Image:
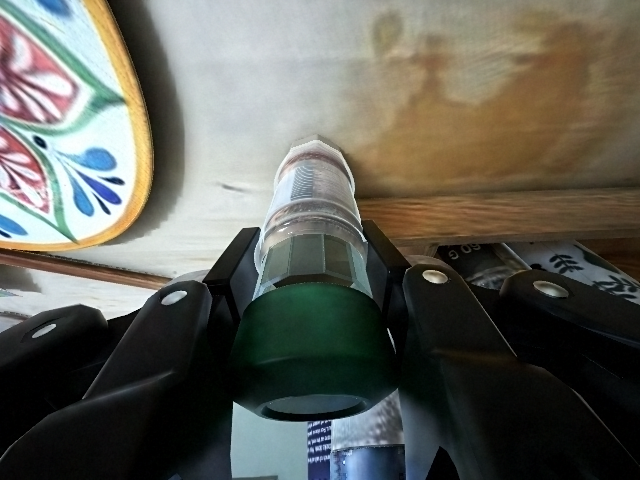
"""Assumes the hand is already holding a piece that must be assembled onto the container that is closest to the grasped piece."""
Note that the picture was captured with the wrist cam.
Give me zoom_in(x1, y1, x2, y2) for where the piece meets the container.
zoom_in(170, 230, 410, 470)
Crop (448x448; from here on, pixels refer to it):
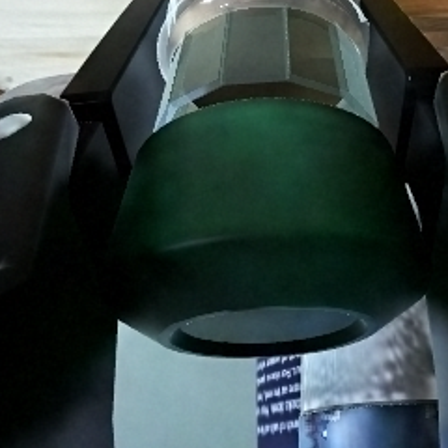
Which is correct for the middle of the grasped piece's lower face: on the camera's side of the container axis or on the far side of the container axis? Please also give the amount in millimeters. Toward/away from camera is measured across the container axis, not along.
3.7 mm to the far side
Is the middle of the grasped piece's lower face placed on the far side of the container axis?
yes
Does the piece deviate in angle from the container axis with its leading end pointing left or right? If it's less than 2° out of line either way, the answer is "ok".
ok
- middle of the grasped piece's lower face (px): (266, 176)
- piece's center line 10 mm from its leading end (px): (267, 247)
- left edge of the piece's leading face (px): (136, 180)
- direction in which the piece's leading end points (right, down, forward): [-0.05, -0.64, 0.76]
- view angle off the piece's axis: 63°
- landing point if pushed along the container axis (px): (266, 160)
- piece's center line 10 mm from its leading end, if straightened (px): (266, 247)
